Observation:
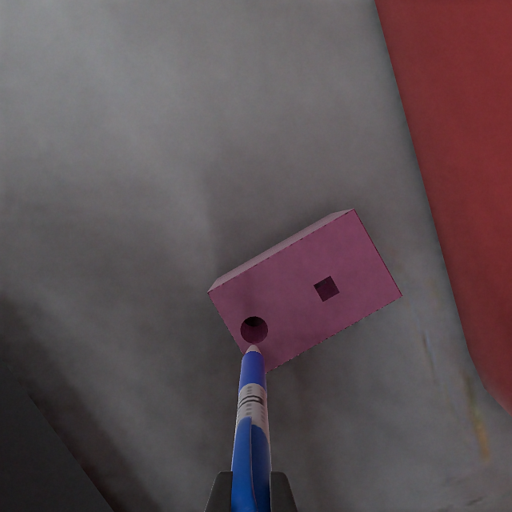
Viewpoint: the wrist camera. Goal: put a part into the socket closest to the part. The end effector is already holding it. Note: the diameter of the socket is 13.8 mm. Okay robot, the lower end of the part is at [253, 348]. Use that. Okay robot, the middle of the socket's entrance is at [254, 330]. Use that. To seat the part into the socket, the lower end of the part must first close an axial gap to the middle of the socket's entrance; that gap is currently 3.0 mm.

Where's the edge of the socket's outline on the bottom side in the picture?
[254, 343]

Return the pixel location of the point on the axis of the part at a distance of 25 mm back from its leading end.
[253, 364]

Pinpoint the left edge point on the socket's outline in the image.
[240, 330]

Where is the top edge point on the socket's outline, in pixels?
[254, 316]

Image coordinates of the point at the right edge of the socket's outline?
[268, 330]

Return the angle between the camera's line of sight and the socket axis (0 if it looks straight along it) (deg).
13

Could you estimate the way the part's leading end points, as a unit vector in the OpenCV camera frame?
[0.00, -0.06, 1.00]

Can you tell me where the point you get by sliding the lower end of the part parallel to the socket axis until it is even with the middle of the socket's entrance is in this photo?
[253, 347]

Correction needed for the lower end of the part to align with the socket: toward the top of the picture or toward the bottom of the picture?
up

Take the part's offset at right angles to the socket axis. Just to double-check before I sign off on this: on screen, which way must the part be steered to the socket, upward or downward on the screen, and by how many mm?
Upward, 8.7 mm
